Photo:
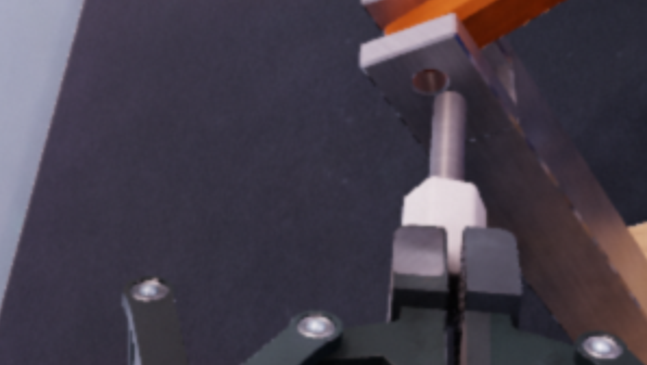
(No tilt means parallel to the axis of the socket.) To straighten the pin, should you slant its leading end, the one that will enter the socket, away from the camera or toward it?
toward
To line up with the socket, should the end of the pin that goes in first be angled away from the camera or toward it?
toward
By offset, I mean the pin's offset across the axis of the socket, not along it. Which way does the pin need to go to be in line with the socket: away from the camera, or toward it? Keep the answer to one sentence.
It needs to go toward the camera.
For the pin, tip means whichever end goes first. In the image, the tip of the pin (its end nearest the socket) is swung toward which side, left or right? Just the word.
right
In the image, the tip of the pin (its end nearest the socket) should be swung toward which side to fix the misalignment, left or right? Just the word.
left
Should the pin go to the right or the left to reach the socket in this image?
The left
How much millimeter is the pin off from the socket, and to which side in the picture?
3.7 mm to the right
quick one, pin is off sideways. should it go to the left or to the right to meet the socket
to the left
